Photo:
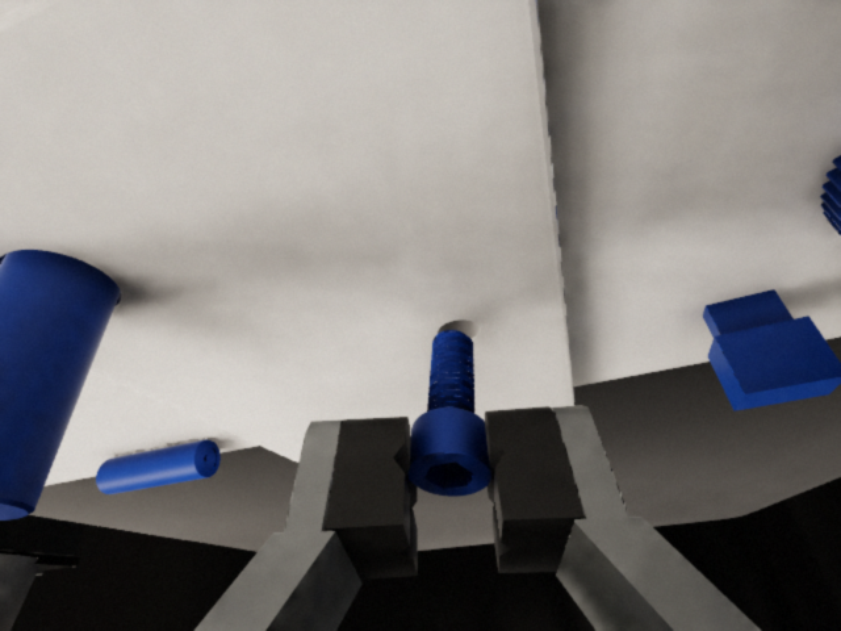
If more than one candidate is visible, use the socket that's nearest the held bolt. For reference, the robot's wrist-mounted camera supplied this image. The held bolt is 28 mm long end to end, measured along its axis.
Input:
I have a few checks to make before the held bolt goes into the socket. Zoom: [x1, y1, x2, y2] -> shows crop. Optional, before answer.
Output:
[270, 230, 610, 570]
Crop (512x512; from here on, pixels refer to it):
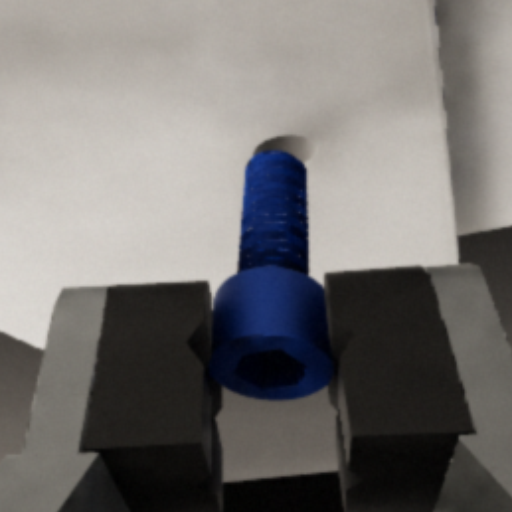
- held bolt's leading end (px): (275, 171)
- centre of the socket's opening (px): (284, 153)
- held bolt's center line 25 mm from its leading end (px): (271, 340)
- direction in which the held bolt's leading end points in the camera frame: [0.07, -0.65, 0.76]
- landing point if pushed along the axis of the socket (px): (270, 128)

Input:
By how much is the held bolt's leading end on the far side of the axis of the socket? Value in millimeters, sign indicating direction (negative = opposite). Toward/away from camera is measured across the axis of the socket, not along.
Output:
-7.0

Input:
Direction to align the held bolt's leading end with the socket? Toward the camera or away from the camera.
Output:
away

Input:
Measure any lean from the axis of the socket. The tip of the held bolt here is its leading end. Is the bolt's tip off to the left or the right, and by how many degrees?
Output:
The right, 6°

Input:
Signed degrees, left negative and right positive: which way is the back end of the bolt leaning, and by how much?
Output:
-6°

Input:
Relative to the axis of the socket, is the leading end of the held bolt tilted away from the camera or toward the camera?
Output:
away
